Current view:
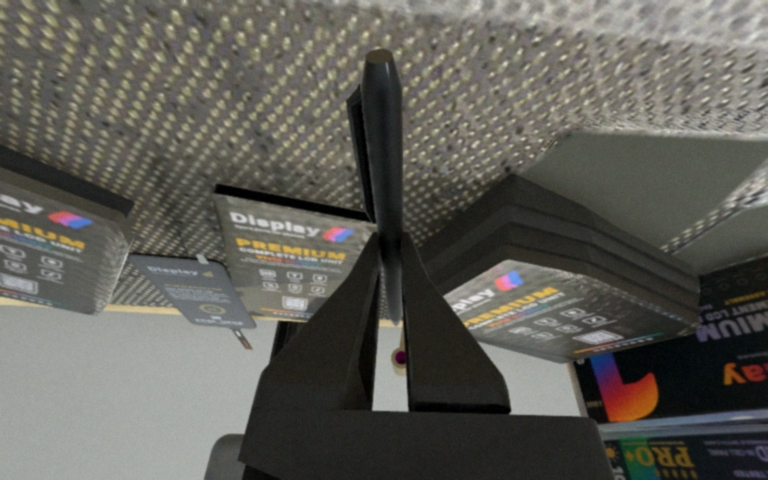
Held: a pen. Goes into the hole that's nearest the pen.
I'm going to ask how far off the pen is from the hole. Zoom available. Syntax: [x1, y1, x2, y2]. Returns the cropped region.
[360, 290, 460, 390]
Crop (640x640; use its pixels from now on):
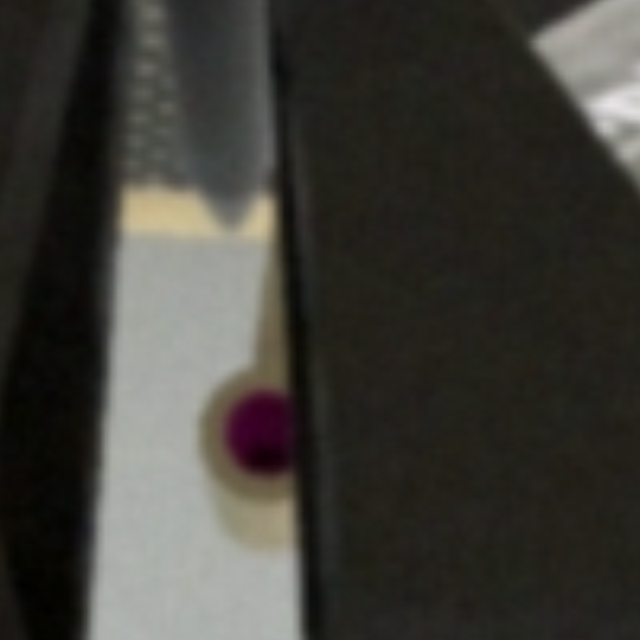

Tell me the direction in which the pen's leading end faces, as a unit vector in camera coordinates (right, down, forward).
[0.05, 0.54, 0.84]

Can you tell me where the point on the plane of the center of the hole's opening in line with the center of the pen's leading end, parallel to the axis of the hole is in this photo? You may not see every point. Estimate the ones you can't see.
(252, 451)

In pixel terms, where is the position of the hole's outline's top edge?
(265, 395)

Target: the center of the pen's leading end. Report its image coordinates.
(231, 227)

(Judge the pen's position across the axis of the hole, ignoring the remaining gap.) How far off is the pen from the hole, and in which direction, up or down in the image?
2.4 mm down

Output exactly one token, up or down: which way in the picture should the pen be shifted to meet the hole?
up

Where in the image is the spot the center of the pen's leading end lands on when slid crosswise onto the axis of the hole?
(250, 203)

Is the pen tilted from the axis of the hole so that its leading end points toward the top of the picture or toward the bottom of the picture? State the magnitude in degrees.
1 degree up

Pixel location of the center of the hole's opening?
(266, 433)

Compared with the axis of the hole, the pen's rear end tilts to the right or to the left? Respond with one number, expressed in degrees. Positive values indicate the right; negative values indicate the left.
1

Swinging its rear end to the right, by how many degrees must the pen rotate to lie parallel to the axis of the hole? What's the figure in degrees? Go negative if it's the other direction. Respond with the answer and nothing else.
-1
